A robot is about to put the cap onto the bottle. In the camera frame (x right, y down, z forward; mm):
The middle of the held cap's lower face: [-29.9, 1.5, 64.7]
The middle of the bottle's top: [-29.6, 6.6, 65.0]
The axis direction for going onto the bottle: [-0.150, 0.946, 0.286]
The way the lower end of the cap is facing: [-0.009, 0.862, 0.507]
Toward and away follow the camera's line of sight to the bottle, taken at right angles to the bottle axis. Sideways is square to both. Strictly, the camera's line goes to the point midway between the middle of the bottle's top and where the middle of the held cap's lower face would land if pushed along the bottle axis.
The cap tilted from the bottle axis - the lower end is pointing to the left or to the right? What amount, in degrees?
13° right
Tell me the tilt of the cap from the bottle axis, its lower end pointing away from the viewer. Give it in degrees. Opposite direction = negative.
+10
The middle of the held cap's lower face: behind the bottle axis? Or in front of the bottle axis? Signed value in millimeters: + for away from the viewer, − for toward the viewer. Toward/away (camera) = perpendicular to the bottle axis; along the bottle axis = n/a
+1.5
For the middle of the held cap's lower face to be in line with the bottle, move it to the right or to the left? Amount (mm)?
0.5 mm right
